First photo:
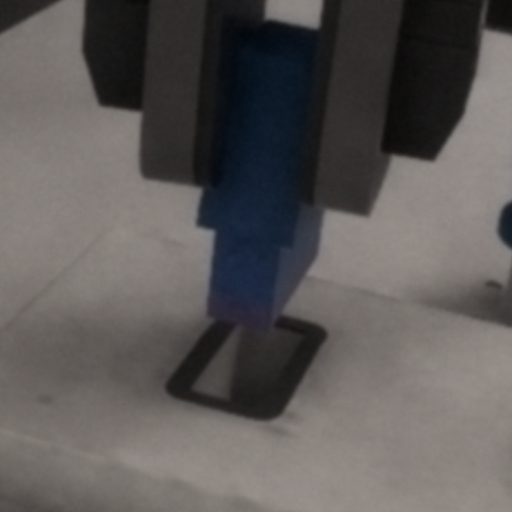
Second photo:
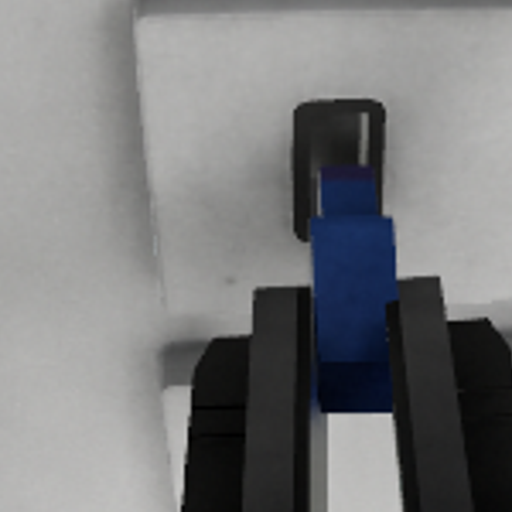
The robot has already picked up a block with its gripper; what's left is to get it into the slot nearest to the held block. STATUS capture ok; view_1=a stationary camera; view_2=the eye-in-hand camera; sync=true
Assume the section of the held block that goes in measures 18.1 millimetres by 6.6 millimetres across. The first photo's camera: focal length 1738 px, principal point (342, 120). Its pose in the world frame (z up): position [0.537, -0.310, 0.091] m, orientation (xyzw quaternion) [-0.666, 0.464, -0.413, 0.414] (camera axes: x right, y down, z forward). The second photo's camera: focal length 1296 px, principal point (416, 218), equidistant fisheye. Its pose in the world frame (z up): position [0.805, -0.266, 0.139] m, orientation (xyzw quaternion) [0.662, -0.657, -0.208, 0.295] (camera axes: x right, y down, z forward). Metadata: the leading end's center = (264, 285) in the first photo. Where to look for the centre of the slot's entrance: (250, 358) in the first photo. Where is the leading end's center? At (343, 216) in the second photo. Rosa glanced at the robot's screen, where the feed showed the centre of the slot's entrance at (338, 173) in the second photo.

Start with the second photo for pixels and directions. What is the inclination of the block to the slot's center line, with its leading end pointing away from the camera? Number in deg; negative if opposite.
-4
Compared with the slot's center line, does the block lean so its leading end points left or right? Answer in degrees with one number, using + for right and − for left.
1
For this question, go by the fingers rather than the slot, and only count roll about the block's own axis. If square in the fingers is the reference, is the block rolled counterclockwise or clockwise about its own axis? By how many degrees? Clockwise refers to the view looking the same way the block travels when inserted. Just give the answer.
Clockwise, 6 deg
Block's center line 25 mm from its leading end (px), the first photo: (294, 59)
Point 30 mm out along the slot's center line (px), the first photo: (295, 87)
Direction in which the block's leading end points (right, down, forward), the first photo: [-0.13, 0.91, 0.38]
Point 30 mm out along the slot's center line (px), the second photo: (356, 342)
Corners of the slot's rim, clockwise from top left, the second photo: (309, 114), (369, 112), (365, 228), (309, 230)
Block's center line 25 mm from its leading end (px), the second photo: (356, 374)
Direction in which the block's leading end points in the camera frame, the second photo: [-0.09, -0.72, 0.69]
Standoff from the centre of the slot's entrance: 8.4 mm
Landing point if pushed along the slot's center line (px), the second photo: (339, 173)
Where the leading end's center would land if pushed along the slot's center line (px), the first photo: (251, 358)
